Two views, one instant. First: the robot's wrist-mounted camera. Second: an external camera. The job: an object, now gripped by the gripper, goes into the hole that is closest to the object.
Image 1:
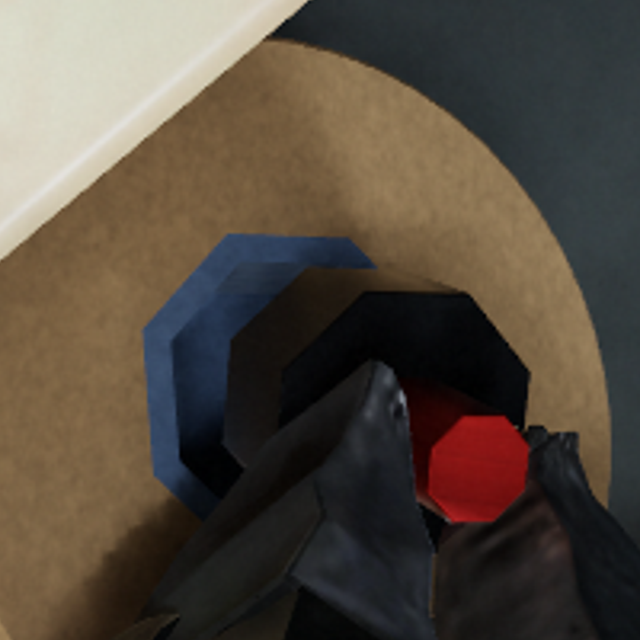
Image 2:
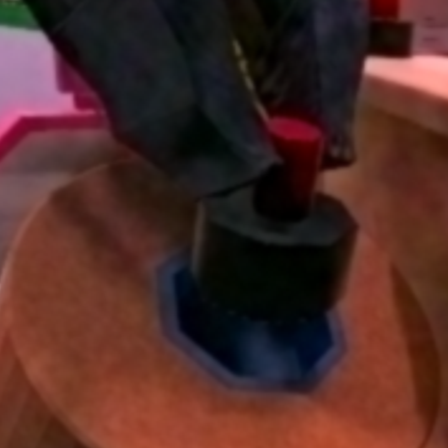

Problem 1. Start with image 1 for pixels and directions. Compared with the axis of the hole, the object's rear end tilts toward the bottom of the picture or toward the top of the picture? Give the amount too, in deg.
down, 19.4 deg
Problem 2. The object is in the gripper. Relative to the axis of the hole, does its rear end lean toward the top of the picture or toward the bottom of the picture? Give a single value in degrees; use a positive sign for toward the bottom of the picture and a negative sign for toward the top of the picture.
+19.4
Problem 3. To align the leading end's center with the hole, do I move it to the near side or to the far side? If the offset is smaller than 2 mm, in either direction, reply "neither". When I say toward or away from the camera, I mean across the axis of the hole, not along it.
neither
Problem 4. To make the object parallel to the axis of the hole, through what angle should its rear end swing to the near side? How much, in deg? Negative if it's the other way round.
-13.2
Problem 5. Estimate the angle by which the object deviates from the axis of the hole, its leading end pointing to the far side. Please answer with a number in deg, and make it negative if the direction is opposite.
+13.2
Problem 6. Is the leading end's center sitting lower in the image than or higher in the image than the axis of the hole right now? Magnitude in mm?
lower, 0.7 mm
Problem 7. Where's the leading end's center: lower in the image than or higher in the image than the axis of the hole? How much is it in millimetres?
lower, 0.7 mm
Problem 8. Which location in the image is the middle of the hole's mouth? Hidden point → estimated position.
(304, 399)
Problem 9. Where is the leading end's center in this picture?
(343, 391)
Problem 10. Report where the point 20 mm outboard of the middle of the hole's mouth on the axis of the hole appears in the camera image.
(407, 360)
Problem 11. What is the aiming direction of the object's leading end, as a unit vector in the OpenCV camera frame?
[-0.36, -0.19, 0.92]
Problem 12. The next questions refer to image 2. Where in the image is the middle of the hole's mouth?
(256, 311)
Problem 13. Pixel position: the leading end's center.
(269, 284)
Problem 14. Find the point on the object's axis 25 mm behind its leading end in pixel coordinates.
(290, 148)
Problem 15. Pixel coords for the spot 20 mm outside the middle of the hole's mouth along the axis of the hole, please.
(304, 238)
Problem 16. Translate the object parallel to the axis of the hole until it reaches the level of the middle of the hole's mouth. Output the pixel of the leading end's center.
(252, 310)
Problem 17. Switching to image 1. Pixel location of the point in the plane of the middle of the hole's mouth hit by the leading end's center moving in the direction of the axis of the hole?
(308, 404)
